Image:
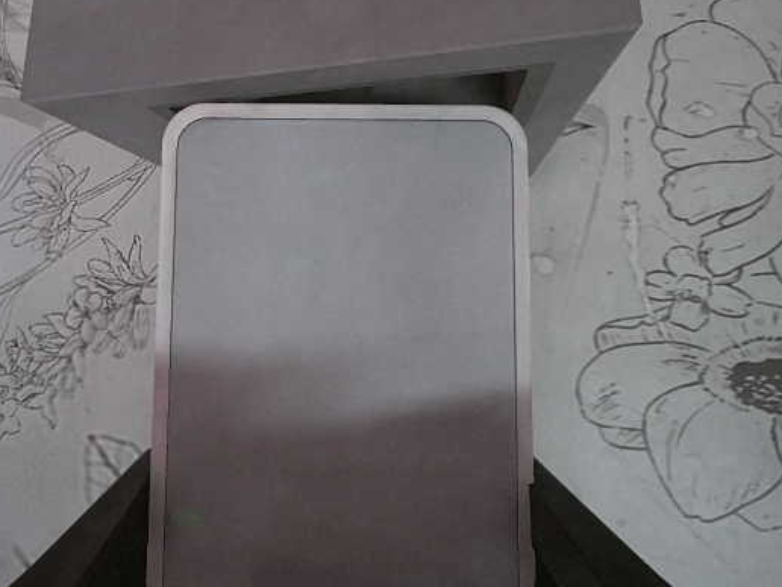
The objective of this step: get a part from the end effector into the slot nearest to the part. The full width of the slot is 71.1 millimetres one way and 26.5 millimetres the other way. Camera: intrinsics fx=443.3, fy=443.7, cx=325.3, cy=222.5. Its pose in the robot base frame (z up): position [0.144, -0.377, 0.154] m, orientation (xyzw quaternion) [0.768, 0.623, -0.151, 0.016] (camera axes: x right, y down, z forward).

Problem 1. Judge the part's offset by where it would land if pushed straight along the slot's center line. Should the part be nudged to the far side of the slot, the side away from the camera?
Yes
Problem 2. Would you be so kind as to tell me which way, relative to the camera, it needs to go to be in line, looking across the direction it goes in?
Away from the camera
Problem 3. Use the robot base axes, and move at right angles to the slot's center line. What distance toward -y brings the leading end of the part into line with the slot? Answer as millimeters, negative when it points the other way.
+1
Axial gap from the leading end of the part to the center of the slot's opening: 3 mm
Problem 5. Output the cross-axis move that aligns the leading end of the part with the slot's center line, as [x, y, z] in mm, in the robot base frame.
[-0.2, -1.0, -5.5]
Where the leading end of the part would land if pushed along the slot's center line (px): [343, 106]
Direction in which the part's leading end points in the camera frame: [0.01, -1.00, 0.07]
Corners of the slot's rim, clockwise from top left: [166, 107], [528, 68], [507, 126], [225, 148]
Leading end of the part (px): [342, 120]
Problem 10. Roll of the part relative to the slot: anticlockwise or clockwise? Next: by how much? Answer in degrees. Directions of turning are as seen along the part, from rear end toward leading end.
14° clockwise
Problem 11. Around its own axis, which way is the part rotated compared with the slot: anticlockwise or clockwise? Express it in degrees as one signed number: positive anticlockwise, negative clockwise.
-14
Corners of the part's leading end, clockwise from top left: [179, 101], [510, 104], [472, 136], [211, 133]
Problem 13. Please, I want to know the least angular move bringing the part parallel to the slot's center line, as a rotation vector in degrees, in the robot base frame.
[-1, -5, 1]
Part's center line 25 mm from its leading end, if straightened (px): [342, 240]
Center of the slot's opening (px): [343, 117]
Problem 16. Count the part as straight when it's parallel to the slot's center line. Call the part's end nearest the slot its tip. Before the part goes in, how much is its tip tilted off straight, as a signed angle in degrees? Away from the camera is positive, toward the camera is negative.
-5°
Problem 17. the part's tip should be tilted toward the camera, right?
no
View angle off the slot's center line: 67°
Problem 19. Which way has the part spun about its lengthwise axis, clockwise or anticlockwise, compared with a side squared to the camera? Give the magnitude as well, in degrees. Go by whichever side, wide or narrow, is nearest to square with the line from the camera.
1° clockwise
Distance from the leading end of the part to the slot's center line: 6 mm
